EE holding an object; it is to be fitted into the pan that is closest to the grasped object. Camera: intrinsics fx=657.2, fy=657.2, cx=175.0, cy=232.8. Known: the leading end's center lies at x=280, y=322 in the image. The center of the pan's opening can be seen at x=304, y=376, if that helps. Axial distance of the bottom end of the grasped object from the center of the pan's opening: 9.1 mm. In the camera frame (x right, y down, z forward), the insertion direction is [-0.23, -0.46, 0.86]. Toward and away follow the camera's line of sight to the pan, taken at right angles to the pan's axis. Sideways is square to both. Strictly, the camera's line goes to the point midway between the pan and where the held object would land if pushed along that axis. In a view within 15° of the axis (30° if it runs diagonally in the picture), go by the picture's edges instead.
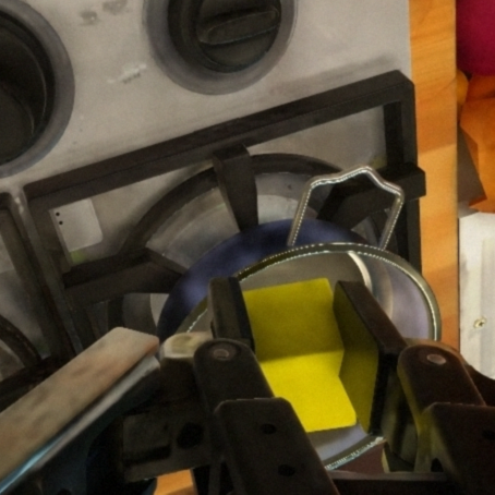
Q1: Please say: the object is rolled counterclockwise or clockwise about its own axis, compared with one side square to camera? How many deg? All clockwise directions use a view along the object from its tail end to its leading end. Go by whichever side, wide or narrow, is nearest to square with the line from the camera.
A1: Clockwise, 2°
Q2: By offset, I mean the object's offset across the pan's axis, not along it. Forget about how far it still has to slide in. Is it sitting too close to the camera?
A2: Yes
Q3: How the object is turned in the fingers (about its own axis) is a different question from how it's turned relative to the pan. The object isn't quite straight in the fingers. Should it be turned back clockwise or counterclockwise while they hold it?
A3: It should be turned back clockwise, 14 degrees.
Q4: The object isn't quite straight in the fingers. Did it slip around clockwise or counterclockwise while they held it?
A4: It slipped around counterclockwise, 14 degrees.
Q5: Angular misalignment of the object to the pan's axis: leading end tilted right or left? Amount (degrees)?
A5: Right, 14°
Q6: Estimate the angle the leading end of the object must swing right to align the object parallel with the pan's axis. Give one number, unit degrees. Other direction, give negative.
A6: -14
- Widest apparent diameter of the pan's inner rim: 283 px
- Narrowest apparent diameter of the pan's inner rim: 201 px
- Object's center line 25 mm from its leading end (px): x=294, y=388
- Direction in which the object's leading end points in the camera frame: [-0.01, -0.57, 0.82]
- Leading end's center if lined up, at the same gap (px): x=315, y=394
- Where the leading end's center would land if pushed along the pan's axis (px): x=269, y=305
